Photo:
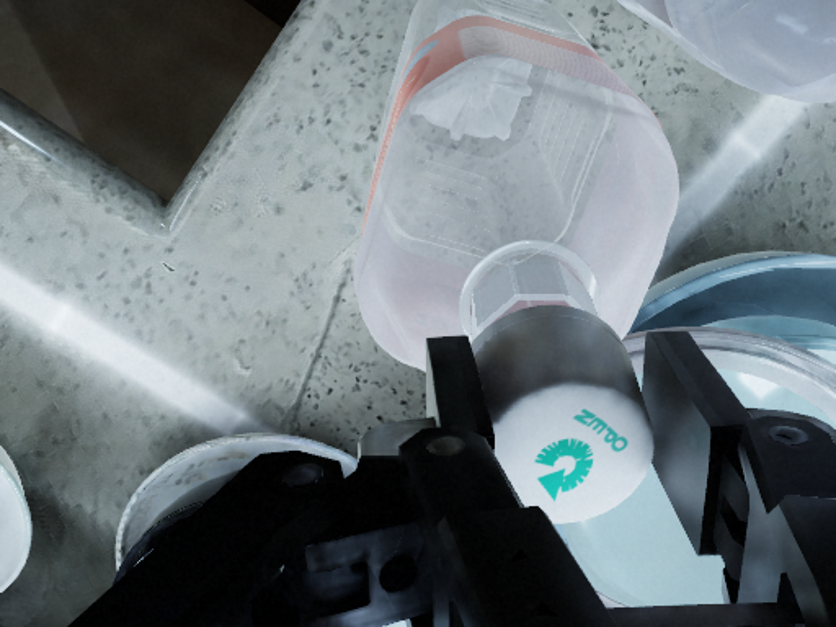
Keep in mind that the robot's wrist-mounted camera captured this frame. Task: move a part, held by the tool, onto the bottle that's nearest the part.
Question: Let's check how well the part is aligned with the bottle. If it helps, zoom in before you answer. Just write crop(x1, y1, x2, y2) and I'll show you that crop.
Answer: crop(290, 190, 660, 560)
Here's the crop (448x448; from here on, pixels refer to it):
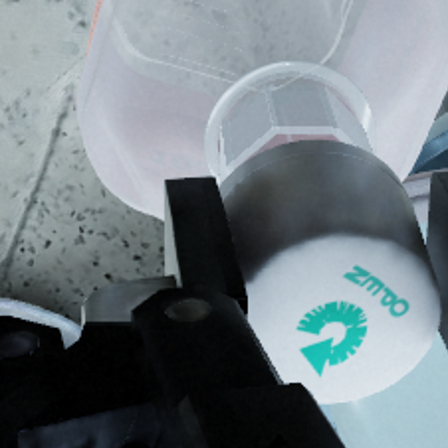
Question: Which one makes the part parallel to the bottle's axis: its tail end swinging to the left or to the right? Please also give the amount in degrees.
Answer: Left, 1°
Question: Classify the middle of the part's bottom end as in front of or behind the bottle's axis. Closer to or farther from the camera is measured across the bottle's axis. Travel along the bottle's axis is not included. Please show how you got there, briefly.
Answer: Leading end at [306, 231], bottle at [300, 196]
Gap along the axis ≈ 20.4 mm
Pushed straight on, it lands at [293, 174]
Its miss has a component of 22.7 px toward the viewer
Scale that way ≈ 5.21 px/mm
Offset = 22.7 / 5.21 = 4.4 mm
Final answer: In front
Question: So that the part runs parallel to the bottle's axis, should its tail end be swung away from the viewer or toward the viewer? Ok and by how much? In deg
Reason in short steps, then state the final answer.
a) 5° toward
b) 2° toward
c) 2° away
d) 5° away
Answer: Leading end at [306, 231]
20 mm back along its center line: [328, 309]
If it were straight, that would be at [322, 300]
The difference has a component of 10.6 px away from the viewer
At about 6.1 px/mm, that's 10.6 / 6.1 = 1.7 mm
Its tail end leans asin(1.7 / 20) = 5° that way, so its leading end points toward the viewer
Final answer: a
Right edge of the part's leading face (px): [412, 207]
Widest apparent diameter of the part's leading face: 213 px
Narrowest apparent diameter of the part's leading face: 176 px
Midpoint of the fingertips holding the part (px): [318, 234]
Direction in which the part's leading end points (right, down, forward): [-0.04, -0.48, 0.87]
